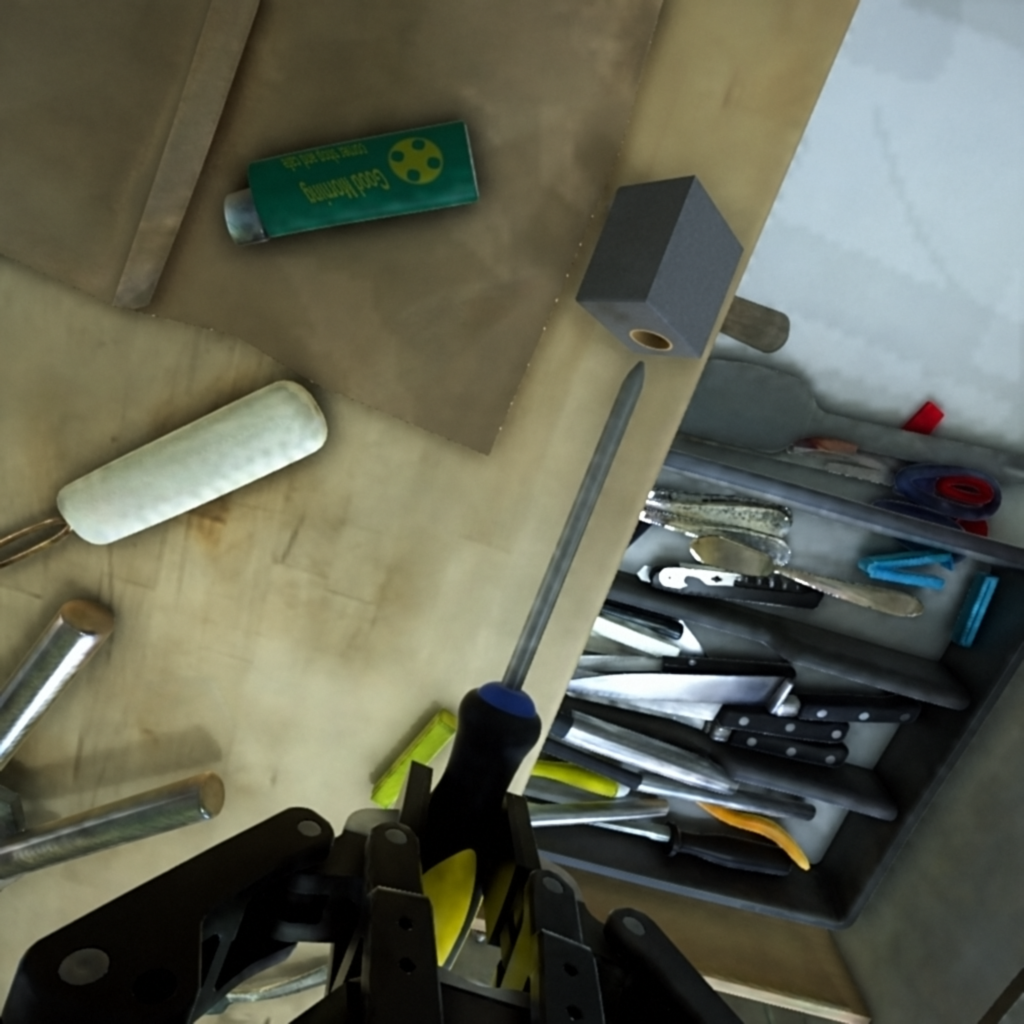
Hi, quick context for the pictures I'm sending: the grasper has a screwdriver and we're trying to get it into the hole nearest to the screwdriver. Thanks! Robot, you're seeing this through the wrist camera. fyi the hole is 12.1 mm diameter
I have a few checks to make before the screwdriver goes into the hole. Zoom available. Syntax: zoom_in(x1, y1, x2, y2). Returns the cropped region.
zoom_in(570, 230, 750, 410)
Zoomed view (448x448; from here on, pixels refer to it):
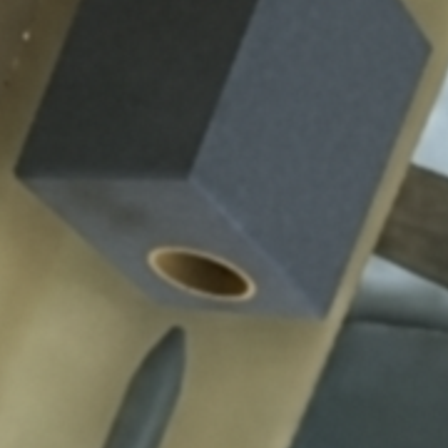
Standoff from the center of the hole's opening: 10 mm
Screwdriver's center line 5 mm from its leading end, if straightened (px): (163, 367)
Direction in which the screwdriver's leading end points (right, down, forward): [0.37, -0.93, 0.01]
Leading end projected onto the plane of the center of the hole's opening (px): (210, 248)
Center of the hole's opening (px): (201, 274)
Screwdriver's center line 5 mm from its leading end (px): (163, 367)
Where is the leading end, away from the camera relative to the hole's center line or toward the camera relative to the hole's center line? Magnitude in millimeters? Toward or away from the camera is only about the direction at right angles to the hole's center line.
Toward, 9 mm
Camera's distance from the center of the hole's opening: 19.7 cm
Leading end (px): (179, 327)
